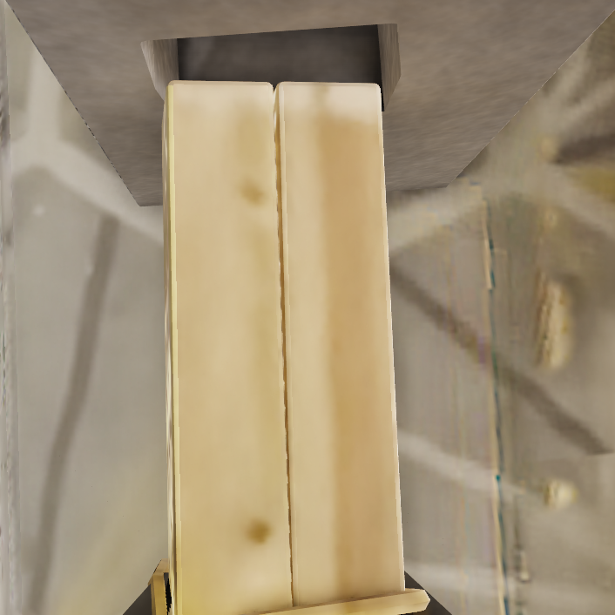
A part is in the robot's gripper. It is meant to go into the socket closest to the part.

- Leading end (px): (267, 120)
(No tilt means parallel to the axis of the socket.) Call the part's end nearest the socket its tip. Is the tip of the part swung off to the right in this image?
Yes.
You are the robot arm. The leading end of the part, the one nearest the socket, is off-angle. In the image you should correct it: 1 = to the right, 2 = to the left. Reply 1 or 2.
2
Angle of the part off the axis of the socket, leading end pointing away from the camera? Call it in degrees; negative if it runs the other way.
2
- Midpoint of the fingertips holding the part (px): (281, 586)
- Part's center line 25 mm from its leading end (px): (273, 324)
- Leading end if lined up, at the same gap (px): (280, 110)
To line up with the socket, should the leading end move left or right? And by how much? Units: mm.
1.6 mm right
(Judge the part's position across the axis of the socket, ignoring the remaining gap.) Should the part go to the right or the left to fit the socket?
It should go to the right.
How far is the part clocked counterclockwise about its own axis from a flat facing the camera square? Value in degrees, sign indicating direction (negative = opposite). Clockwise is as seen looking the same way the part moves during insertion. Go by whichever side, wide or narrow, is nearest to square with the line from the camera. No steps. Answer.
-10
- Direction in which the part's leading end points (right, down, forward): [-0.02, -0.99, 0.16]
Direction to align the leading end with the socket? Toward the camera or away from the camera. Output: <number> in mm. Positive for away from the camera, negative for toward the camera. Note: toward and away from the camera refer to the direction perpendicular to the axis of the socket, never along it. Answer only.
-3.7
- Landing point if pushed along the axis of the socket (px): (265, 92)
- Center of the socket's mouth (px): (278, 80)
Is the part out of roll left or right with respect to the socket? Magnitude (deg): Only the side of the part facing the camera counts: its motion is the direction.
8° right
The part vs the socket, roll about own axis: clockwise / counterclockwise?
Clockwise
